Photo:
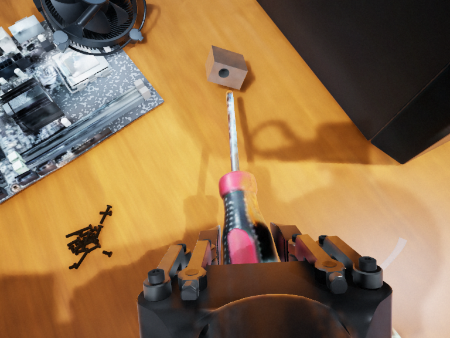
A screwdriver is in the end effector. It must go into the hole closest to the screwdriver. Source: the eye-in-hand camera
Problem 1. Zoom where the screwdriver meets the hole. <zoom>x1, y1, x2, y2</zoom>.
<zoom>180, 30, 280, 130</zoom>
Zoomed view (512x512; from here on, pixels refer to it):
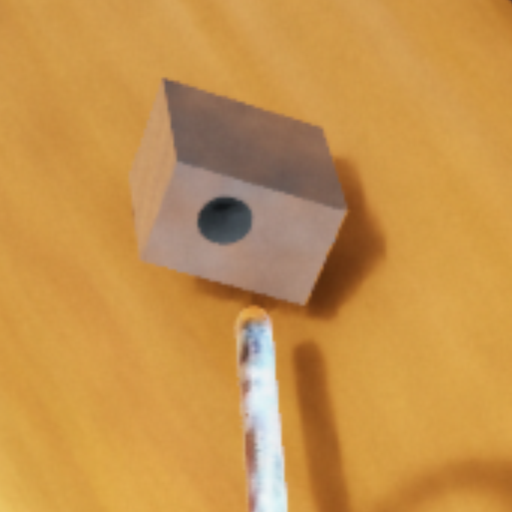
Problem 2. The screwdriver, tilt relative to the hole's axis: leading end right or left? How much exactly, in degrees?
Right, 2.6 degrees
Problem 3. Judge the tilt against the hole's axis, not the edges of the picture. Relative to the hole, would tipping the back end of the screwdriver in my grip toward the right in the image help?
Yes
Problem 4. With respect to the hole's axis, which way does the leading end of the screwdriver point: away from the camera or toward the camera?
Toward
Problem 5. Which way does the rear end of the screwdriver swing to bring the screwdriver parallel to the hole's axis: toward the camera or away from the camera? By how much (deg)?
Toward, 12.6 degrees
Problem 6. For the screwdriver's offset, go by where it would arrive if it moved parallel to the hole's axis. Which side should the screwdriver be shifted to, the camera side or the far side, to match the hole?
The camera side, 10 mm.
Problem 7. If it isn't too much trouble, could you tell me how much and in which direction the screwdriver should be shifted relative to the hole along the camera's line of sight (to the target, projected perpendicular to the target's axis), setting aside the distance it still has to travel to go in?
10 mm toward the camera
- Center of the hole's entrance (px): [225, 220]
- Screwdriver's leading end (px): [252, 316]
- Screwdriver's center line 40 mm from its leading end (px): [275, 484]
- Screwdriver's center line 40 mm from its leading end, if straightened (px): [278, 446]
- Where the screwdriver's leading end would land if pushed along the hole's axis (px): [241, 263]
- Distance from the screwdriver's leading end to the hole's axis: 10 mm
